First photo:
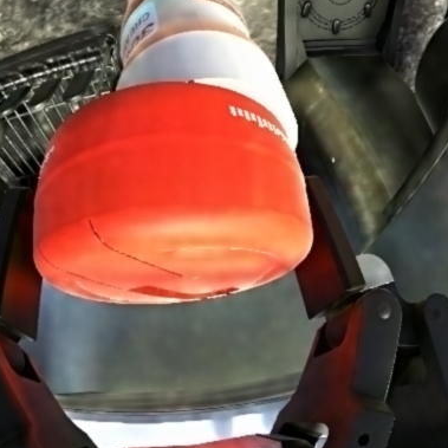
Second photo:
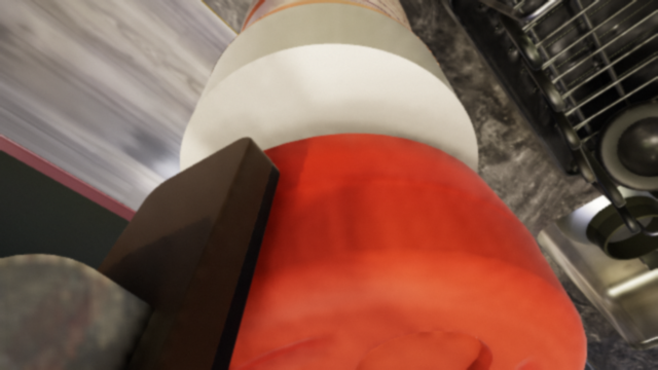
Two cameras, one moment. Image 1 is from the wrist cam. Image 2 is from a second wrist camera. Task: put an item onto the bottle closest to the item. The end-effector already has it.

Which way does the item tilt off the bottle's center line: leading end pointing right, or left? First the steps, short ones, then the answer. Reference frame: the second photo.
Leading end at (342, 272)
20 mm back along its center line: (355, 353)
If it were straight, that would be at (347, 356)
The difference has a component of 8.1 px right
At about 5.34 px/mm, that's 8.1 / 5.34 = 1.5 mm
Its rear end leans asin(1.5 / 20) = 4° that way, so its leading end points left
Answer: Left
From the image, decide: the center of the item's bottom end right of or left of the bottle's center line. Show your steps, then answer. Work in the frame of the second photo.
Leading end at (342, 272), bottle at (330, 188)
Gap along the axis ≈ 11.8 mm
Pushed straight on, it lands at (339, 236)
Its miss has a component of 7.1 px right
Scale that way ≈ 4.07 px/mm
Offset = 7.1 / 4.07 = 1.7 mm
Answer: Right
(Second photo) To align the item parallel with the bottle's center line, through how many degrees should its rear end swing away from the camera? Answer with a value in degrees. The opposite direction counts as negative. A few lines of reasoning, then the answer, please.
Leading end at (342, 272)
20 mm back along its center line: (355, 353)
If it were straight, that would be at (347, 356)
The difference has a component of 2.4 px towards the camera
At about 2.79 px/mm, that's 2.4 / 2.79 = 0.9 mm
Its rear end leans asin(0.9 / 20) = 3° that way, so its leading end points away from the camera
Answer: 3
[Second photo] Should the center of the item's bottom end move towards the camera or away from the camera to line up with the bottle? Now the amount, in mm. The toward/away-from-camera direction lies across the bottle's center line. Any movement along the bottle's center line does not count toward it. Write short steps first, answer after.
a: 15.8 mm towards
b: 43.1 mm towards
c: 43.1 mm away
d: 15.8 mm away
The second photo: leading end at (342, 272), bottle at (330, 188)
The first photo: leading end at (167, 178), bottle at (206, 159)
Let g be the gap along the axis, d the offset away from the second photo's camera, and s the offset to the right in the second photo
s ≈ 1.7 mm
In the second photo it looks 19.7 mm out along the axis: 0.6 g + 0.8 d - 0.01 s = 19.7
In the first photo it looks 3.1 mm out along the axis: 0.77 g - 0.43 d + 0.46 s = 3.1
Solving: g = 11.8 mm, d = 15.8 mm
Answer: a
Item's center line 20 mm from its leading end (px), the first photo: (172, 240)
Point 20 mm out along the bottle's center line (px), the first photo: (215, 208)
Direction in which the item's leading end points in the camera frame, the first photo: [-0.10, -0.86, 0.50]
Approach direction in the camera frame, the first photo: [-0.10, -0.81, 0.58]
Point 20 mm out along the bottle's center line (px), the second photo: (332, 252)
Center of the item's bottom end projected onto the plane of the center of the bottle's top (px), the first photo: (164, 149)
